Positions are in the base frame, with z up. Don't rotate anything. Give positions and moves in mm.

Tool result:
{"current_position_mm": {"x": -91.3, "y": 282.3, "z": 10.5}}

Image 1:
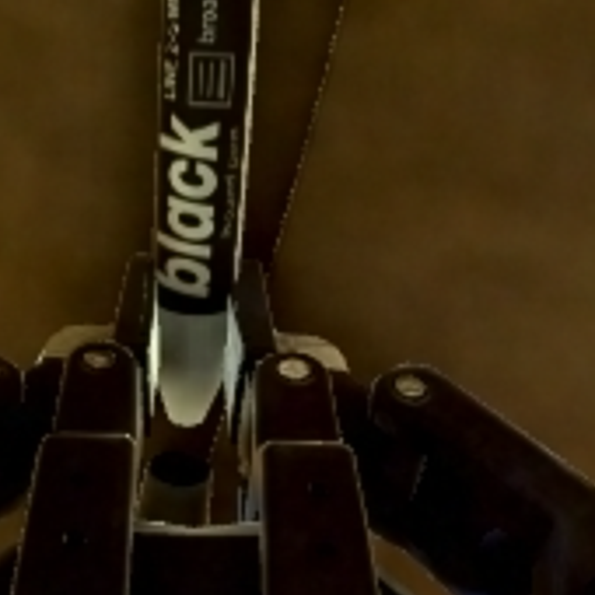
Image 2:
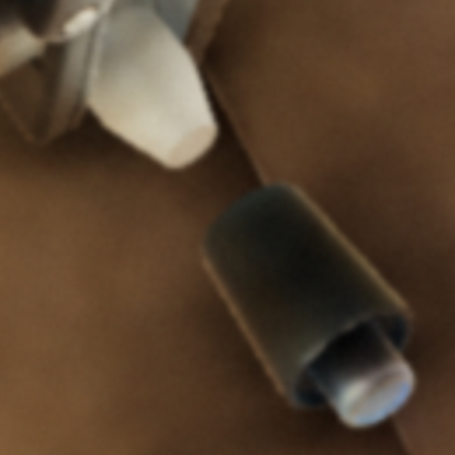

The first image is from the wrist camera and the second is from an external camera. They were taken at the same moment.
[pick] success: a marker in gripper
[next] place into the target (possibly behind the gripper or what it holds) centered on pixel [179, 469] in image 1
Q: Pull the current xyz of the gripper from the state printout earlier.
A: {"x": -91.3, "y": 282.3, "z": 10.5}

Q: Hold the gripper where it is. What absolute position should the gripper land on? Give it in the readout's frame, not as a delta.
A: {"x": -91.3, "y": 282.3, "z": 10.5}
